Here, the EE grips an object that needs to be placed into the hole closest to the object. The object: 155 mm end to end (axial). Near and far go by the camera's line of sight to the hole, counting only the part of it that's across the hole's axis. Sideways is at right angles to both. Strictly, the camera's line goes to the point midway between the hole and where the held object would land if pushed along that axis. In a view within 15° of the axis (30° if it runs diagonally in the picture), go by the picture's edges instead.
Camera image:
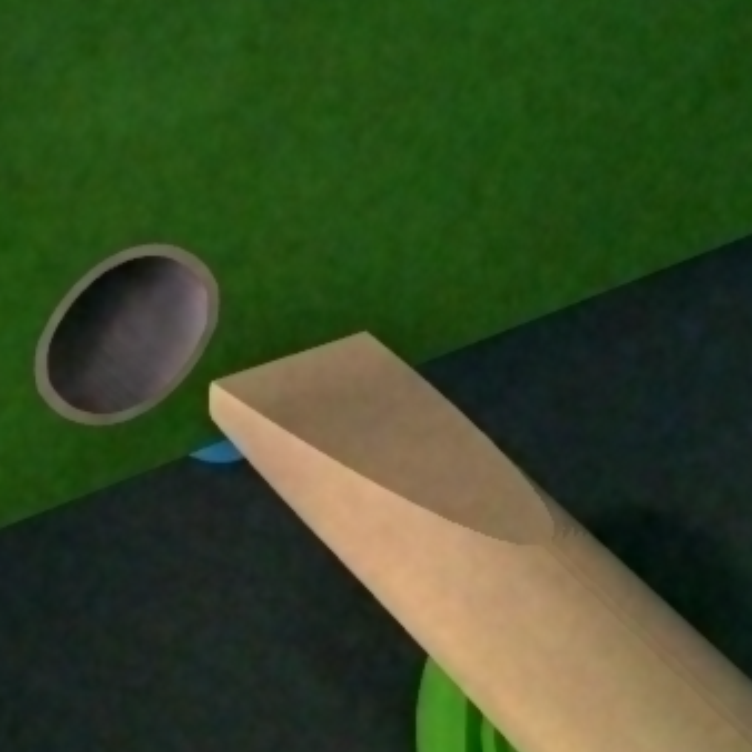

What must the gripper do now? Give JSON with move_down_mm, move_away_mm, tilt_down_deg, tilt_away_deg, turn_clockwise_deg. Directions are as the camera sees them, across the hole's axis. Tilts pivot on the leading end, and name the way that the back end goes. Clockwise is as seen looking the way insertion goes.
{"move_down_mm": 5.5, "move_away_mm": -1.0, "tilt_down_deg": -4, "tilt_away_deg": 4, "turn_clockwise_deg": 0}
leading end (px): (286, 370)
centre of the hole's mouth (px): (129, 335)
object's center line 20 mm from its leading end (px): (445, 530)
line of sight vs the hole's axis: 45 degrees
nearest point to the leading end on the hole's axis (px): (229, 423)
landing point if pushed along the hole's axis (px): (183, 286)
